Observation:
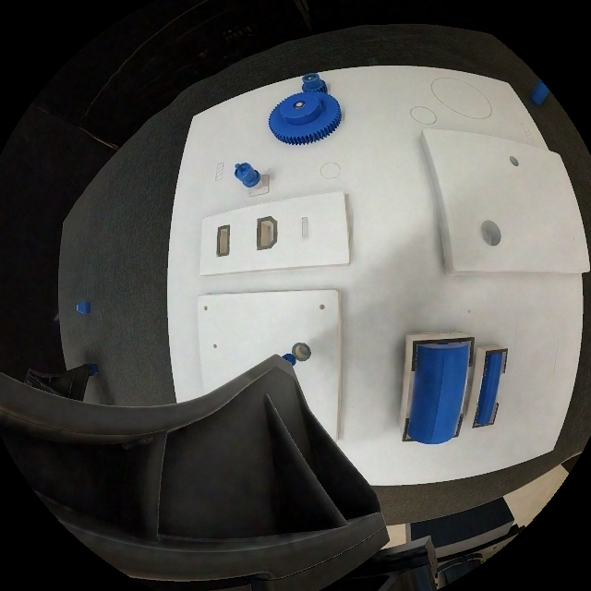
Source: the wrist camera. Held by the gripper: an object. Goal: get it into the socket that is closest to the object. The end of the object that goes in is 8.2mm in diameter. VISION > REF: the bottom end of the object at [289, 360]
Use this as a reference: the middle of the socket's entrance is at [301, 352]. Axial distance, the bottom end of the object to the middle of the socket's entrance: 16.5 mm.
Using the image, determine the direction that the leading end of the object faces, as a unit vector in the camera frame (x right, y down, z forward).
[0.32, 0.02, 0.95]
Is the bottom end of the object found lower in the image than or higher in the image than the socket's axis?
Lower
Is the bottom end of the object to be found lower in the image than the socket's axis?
Yes
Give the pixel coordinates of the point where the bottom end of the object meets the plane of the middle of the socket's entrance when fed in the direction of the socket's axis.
[298, 353]
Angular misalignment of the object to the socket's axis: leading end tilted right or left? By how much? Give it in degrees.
Hard to tell from this view: somewhere between 32° left and 19° right. A closer look or another angle would help.
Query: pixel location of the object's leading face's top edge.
[289, 353]
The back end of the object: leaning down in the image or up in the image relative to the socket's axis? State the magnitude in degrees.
Hard to tell from this view: somewhere between 44° up and 7° down. I'd look again from closer, or from another side.
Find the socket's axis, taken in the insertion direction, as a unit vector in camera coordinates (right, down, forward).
[0.31, 0.02, 0.95]
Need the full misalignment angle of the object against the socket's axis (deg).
1
